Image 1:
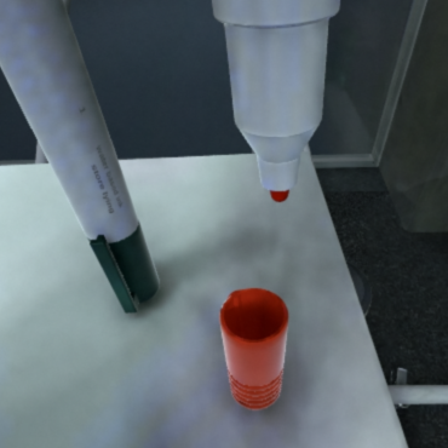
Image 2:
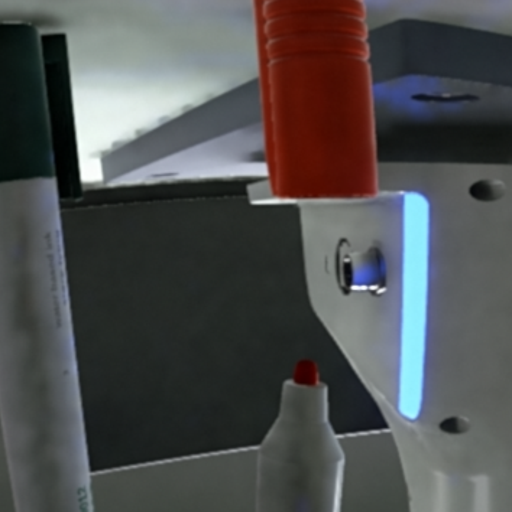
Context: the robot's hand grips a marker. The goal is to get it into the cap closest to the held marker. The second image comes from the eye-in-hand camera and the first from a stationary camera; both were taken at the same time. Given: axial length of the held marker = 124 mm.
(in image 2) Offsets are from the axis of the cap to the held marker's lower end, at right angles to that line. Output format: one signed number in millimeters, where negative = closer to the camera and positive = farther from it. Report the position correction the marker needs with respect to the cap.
9

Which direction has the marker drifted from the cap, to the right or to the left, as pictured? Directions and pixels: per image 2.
It has drifted to the left.

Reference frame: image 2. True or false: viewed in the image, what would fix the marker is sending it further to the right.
True

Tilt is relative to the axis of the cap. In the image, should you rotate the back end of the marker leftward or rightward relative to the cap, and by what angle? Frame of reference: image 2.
Rightward, 6°

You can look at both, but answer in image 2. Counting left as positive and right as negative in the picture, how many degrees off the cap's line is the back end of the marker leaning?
6°
